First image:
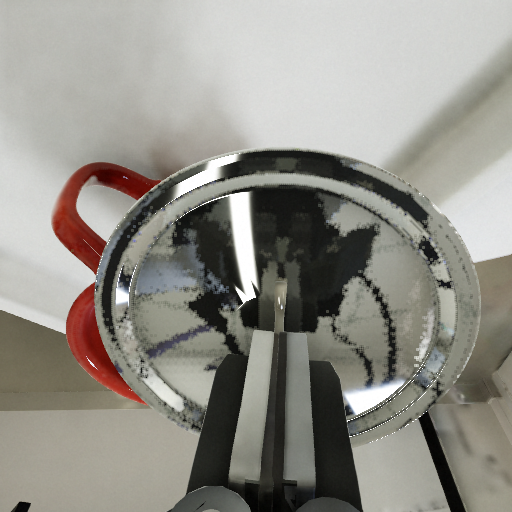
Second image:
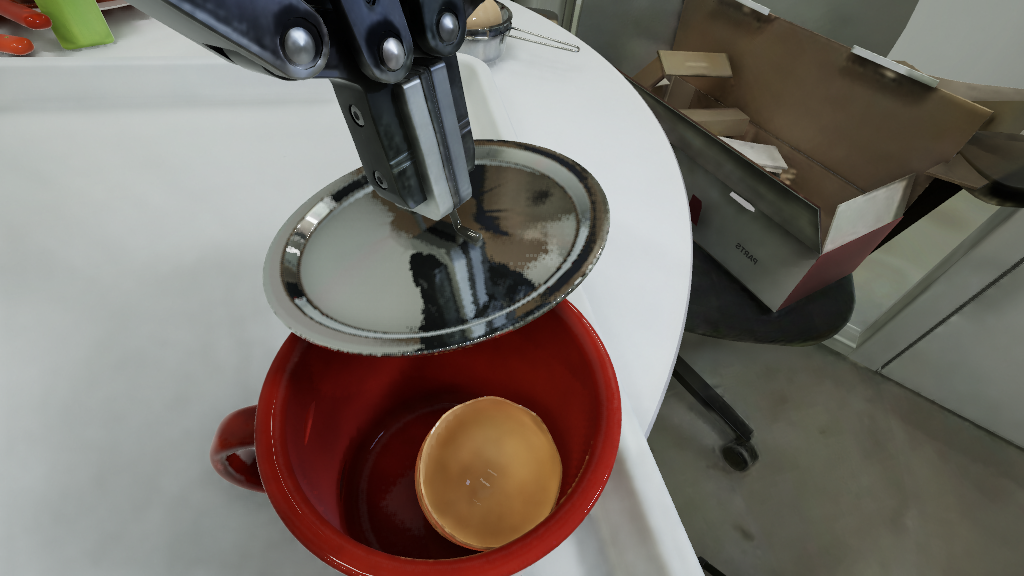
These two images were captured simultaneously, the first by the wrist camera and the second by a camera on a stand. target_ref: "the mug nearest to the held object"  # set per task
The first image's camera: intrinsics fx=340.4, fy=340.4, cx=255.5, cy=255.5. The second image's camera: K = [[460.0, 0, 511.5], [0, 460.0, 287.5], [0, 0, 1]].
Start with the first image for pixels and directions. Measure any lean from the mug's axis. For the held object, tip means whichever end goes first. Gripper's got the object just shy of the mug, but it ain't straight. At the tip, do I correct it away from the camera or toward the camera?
Toward

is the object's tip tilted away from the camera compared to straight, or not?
yes

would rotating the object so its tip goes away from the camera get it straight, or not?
no

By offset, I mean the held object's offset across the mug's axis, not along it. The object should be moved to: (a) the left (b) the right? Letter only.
a

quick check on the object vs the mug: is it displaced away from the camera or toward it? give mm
toward the camera, 36 mm

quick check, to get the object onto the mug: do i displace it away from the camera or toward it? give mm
away from the camera, 36 mm

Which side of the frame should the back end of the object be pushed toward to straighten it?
Right

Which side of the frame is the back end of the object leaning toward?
Left
